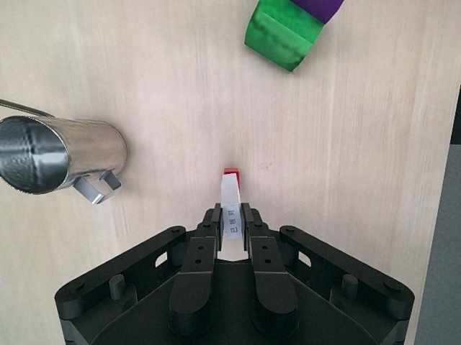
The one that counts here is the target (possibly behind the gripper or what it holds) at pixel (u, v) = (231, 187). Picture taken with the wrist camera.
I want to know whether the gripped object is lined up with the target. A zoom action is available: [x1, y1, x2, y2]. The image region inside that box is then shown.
[190, 150, 290, 250]
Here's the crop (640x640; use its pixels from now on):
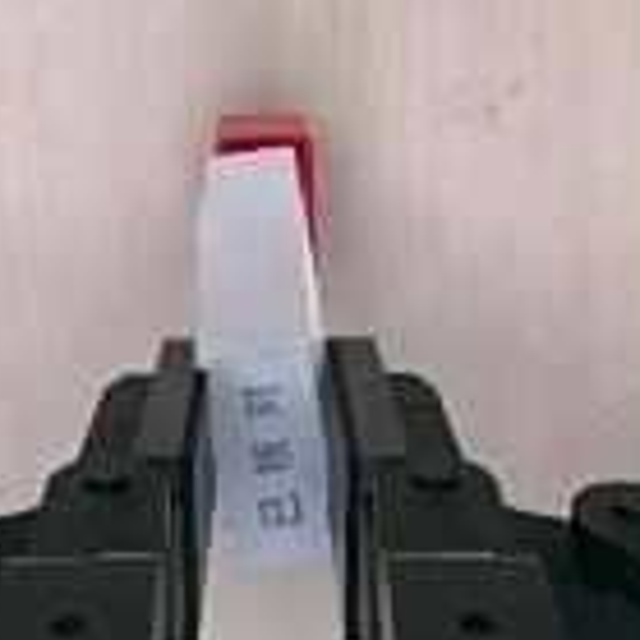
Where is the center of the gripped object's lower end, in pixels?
[265, 240]
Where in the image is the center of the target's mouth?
[266, 236]
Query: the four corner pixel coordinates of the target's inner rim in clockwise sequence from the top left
[220, 141], [308, 139], [311, 327], [225, 329]
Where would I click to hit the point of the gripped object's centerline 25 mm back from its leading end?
[267, 313]
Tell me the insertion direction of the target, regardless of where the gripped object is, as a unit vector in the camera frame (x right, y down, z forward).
[-0.01, -0.20, 0.98]
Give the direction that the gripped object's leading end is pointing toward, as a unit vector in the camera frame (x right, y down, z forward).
[-0.01, -0.38, 0.92]
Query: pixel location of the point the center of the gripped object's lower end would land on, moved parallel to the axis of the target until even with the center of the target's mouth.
[264, 234]
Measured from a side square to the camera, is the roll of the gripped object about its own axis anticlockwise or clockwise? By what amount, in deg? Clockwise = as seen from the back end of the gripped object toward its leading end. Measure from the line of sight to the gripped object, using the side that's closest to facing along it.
7.4° anticlockwise
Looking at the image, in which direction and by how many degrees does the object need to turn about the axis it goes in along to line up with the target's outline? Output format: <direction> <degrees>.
clockwise 8.0
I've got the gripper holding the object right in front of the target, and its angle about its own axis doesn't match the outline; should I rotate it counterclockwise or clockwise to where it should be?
Rotate it 8.0° clockwise.
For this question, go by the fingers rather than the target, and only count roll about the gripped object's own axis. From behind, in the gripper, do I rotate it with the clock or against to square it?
with
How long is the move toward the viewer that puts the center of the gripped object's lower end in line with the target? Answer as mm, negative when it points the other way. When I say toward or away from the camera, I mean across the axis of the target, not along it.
-0.4
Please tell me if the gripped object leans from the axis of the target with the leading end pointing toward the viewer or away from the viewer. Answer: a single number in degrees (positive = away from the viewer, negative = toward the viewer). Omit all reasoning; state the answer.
-11.0
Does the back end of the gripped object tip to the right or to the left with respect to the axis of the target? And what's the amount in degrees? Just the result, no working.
0.9° left
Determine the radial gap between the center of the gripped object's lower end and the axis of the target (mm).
0.5
